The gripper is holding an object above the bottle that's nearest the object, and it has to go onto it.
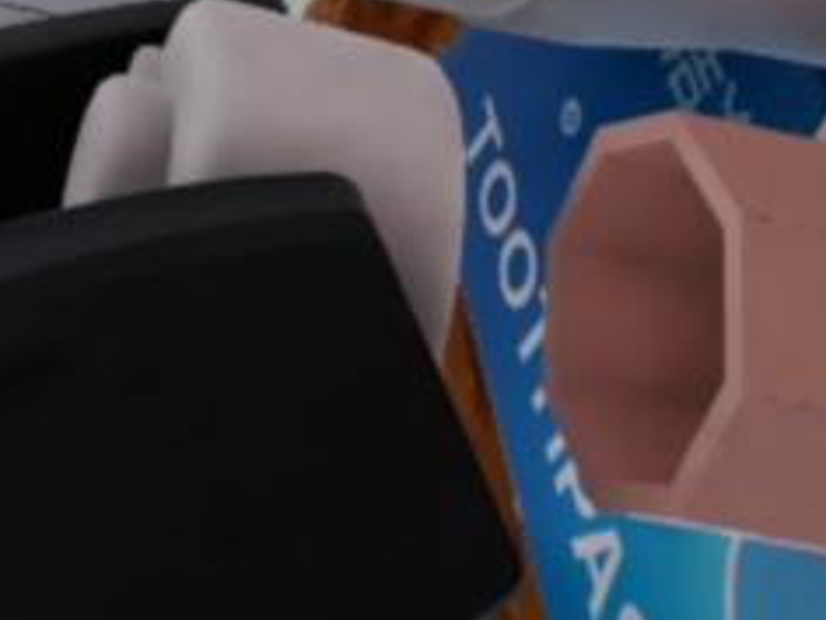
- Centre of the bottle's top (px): (634, 311)
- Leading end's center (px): (394, 279)
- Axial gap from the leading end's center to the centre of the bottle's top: 6.6 mm
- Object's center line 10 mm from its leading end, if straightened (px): (226, 245)
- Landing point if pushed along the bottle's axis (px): (503, 301)
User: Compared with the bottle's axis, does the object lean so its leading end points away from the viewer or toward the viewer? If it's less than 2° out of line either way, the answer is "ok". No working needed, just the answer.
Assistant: Toward
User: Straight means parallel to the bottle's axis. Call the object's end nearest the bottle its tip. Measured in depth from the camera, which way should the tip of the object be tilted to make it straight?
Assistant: Away from the camera
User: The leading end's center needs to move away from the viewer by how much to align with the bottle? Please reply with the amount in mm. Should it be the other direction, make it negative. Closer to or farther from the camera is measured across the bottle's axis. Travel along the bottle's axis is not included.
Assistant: -14.3
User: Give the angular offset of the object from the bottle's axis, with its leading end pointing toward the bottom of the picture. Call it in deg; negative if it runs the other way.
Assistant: 4
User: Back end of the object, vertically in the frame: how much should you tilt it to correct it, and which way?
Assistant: 4°, down
